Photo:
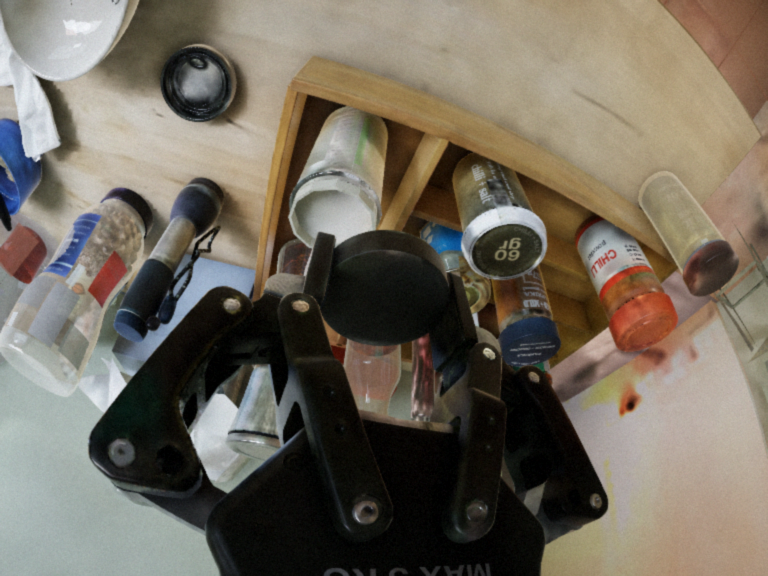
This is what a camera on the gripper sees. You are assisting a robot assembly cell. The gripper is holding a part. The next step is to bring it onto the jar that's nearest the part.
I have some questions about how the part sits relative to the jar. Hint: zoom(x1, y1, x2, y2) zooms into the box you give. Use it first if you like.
zoom(240, 70, 550, 380)
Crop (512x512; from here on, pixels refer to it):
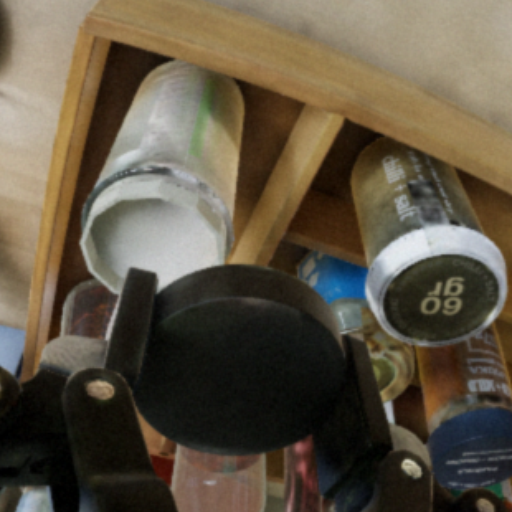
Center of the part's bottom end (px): (237, 352)
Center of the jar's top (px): (151, 253)
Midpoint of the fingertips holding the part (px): (238, 324)
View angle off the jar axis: 41°
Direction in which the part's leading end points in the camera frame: [-0.02, -0.67, 0.75]
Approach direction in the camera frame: [0.05, -0.76, 0.65]
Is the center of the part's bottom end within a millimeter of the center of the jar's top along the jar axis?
No
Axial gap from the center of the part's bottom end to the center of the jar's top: 43 mm
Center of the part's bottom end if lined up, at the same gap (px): (126, 363)
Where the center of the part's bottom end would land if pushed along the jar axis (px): (244, 239)
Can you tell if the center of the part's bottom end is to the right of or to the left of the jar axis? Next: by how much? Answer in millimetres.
Right, 27 mm
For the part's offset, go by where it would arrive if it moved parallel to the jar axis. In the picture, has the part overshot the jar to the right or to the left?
It has overshot to the right.
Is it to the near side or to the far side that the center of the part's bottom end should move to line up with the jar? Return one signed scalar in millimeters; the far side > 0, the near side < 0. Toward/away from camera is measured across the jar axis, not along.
+11
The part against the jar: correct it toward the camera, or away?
away
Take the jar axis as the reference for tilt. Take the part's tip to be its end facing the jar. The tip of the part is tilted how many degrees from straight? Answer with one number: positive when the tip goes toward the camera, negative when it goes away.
-8°
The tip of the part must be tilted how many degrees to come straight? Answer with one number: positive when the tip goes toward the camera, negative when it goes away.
+8°
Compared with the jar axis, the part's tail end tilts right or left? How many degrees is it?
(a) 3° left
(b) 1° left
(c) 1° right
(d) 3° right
d
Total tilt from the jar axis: 9°
